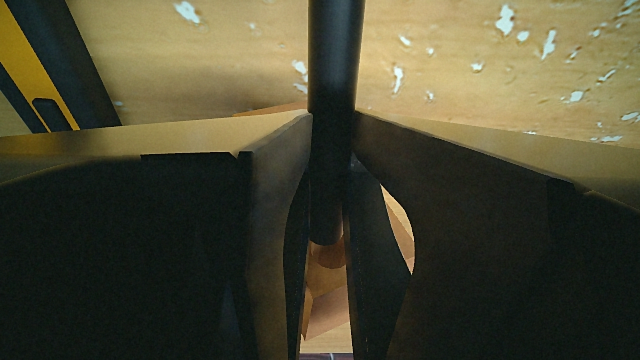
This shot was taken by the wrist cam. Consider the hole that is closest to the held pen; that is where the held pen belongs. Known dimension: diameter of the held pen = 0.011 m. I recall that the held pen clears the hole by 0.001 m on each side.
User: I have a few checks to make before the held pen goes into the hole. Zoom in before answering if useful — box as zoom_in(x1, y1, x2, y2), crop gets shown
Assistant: zoom_in(210, 100, 410, 300)
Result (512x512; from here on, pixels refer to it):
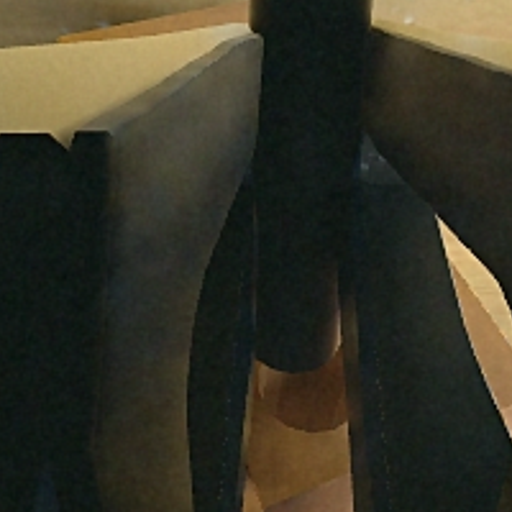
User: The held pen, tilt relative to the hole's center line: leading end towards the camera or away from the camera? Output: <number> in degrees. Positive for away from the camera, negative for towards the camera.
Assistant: -12
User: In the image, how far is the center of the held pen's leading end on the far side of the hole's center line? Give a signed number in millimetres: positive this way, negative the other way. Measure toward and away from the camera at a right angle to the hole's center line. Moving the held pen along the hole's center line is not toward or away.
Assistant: 1.3
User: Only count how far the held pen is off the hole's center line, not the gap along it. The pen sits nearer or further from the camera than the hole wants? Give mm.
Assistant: Further, 1.3 mm.
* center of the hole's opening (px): [311, 383]
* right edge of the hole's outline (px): [363, 395]
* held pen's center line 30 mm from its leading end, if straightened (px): [325, 170]
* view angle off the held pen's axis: 45°
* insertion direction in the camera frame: [-0.09, 0.65, 0.75]
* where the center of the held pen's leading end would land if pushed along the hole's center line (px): [288, 368]
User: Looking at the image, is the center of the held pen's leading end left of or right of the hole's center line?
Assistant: left
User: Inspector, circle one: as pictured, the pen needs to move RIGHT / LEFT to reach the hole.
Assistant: Right
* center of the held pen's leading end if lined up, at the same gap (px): [316, 360]
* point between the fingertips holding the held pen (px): [302, 85]
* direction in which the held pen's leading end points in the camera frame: [-0.03, 0.81, 0.59]
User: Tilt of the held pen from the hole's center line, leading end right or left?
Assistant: right
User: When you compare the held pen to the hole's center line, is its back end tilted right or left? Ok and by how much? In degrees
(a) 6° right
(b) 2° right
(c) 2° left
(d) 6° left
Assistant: d
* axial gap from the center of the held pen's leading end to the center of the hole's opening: 5.4 mm
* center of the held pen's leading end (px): [292, 345]
